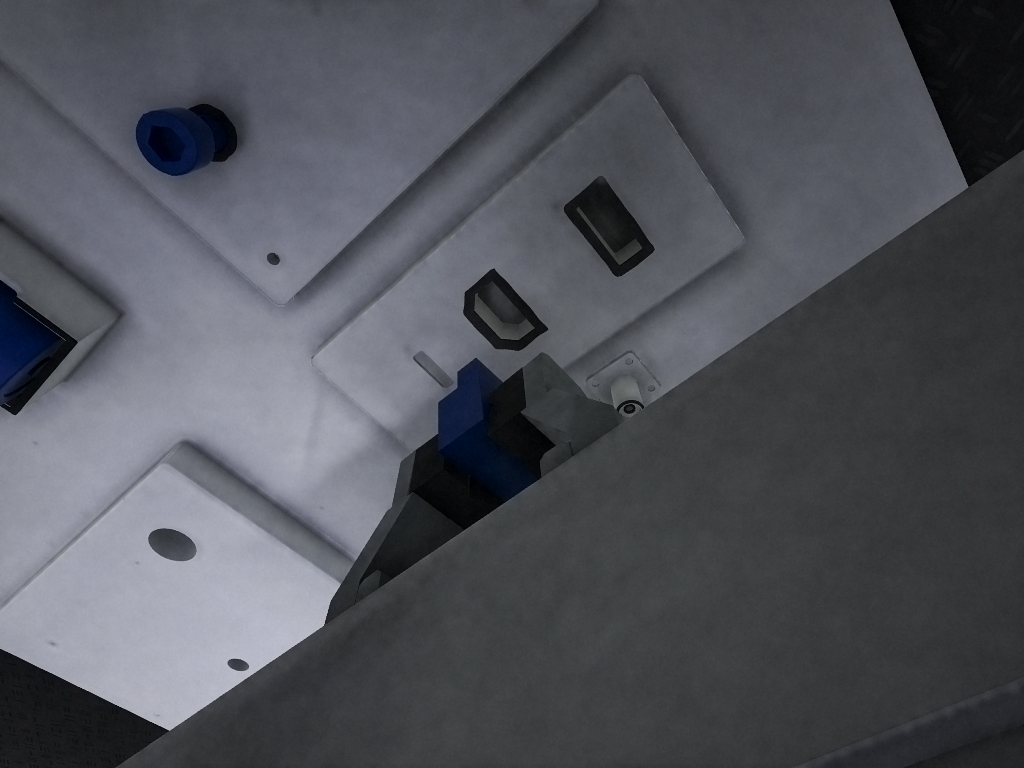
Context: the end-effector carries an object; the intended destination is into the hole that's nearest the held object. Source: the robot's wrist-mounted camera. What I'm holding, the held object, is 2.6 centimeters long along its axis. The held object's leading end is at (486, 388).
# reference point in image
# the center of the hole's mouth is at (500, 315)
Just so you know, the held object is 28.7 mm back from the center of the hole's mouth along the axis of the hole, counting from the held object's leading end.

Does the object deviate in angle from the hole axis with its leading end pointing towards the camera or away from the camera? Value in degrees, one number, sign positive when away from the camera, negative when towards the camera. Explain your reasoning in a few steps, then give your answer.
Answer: Leading end at (486, 388)
20 mm back along its center line: (493, 443)
If it were straight, that would be at (479, 438)
The difference has a component of 4.3 px away from the camera
At about 3.8 px/mm, that's 4.3 / 3.8 = 1.1 mm
Its back end leans asin(1.1 / 20) = 3° that way, so its leading end points towards the camera
So: -3
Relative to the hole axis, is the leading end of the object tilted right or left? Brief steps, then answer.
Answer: Leading end at (486, 388)
20 mm back along its center line: (493, 443)
If it were straight, that would be at (479, 438)
The difference has a component of 14.3 px right
At about 4.77 px/mm, that's 14.3 / 4.77 = 3.0 mm
Its back end leans asin(3.0 / 20) = 9° that way, so its leading end points left
So: Left
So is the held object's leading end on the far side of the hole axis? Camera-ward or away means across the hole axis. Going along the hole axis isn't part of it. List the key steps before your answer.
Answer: Leading end at (486, 388), hole at (500, 315)
Gap along the axis ≈ 28.7 mm
Pushed straight in, it lands at (494, 334)
Its miss has a component of 19.7 px away from the camera
Scale that way ≈ 3.23 px/mm
Offset = 19.7 / 3.23 = 6.1 mm
So: Yes
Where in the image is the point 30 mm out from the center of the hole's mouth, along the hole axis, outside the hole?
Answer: (494, 369)
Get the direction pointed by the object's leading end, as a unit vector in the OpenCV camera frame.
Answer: [-0.11, -0.58, 0.81]
